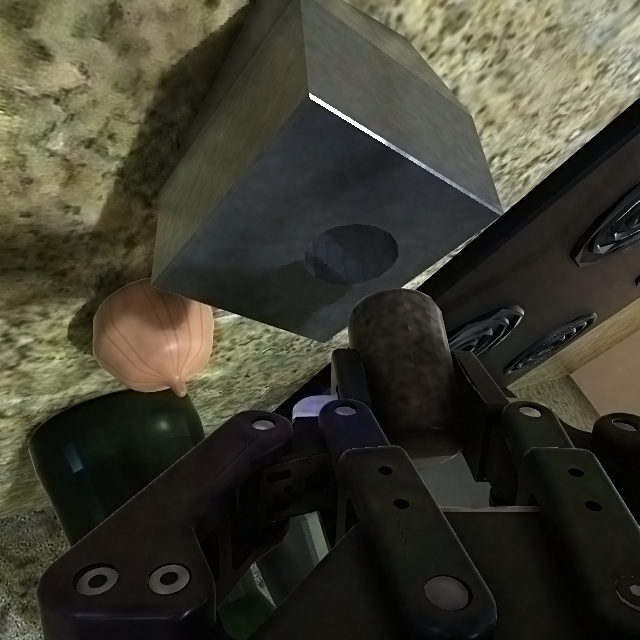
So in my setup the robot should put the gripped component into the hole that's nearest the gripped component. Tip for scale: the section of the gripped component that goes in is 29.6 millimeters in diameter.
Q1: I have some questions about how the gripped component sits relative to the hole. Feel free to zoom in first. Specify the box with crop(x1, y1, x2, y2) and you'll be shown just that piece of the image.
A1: crop(150, 140, 540, 530)
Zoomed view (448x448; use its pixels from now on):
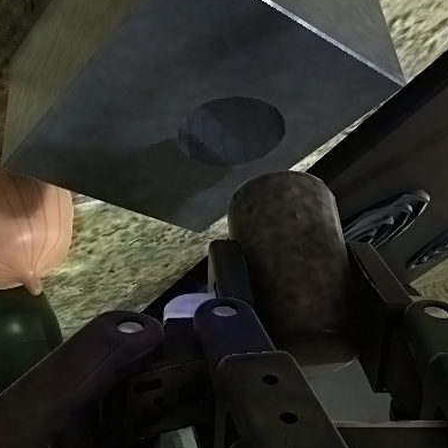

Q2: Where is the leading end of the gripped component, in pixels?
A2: (278, 197)

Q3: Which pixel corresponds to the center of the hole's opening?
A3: (230, 133)

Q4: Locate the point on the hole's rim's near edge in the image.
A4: (224, 96)

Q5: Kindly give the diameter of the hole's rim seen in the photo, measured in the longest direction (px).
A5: 110

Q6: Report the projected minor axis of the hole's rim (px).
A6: 68

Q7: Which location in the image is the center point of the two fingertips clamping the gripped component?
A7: (286, 275)

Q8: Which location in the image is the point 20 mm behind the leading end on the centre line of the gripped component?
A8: (287, 259)

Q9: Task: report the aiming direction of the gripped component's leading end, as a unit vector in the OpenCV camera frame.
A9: [-0.04, -0.82, 0.57]

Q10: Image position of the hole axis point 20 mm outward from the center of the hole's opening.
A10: (237, 189)

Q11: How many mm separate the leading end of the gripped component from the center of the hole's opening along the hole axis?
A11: 23.5 mm

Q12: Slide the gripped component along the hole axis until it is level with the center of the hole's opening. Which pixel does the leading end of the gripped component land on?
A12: (267, 131)

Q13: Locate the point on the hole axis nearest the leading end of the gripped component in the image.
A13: (239, 199)

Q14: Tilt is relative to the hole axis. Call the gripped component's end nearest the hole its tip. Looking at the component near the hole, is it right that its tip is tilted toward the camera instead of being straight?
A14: No

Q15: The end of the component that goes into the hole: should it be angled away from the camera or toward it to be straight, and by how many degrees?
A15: Toward the camera, 2.4°
